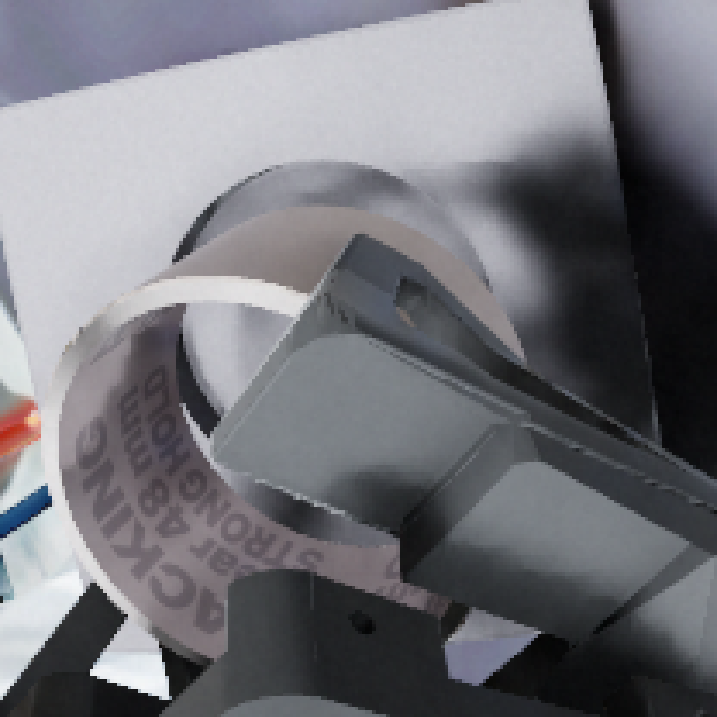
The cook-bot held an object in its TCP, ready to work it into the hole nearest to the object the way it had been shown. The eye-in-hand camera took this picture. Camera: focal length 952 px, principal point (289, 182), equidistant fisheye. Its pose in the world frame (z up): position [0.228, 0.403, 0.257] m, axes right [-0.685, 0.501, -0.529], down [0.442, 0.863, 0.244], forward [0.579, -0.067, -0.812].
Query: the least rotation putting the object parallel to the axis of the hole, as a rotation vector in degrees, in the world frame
[3, -11, 1]

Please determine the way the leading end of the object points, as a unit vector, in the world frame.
[0.18, -0.06, -0.98]

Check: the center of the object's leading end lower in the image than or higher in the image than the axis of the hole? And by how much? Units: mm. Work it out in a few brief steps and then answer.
Leading end at (335, 396), hole at (323, 333)
Gap along the axis ≈ 31.1 mm
Pushed straight in, it lands at (360, 361)
Its miss has a component of 25.4 px down in the image
Scale that way ≈ 3.95 px/mm
Offset = 25.4 / 3.95 = 6.4 mm
So: Lower, 6.4 mm

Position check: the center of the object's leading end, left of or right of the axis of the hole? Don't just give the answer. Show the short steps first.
Leading end at (335, 396), hole at (323, 333)
Gap along the axis ≈ 31.1 mm
Pushed straight in, it lands at (360, 361)
Its miss has a component of 37.5 px right
Scale that way ≈ 4.02 px/mm
Offset = 37.5 / 4.02 = 9.3 mm
So: Right

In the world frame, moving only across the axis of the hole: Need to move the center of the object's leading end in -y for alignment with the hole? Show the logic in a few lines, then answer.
Move right ≈ -9.3 mm, along [-0.80, 0.52, -0.31]
Move down in the image ≈ -6.4 mm, along [0.48, 0.86, 0.19]
y: -9.3 × 0.52 + -6.4 × 0.86 = -10.3 mm
So: Yes

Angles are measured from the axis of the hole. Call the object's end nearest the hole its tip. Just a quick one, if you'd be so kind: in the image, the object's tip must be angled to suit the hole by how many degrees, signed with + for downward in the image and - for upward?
+9°

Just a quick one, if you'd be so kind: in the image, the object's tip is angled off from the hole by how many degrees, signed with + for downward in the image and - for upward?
-9°

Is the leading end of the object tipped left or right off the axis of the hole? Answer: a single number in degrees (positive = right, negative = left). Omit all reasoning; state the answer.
7

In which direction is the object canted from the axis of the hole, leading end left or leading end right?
Right
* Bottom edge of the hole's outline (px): (321, 494)
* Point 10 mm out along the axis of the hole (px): (314, 342)
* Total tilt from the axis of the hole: 12 deg
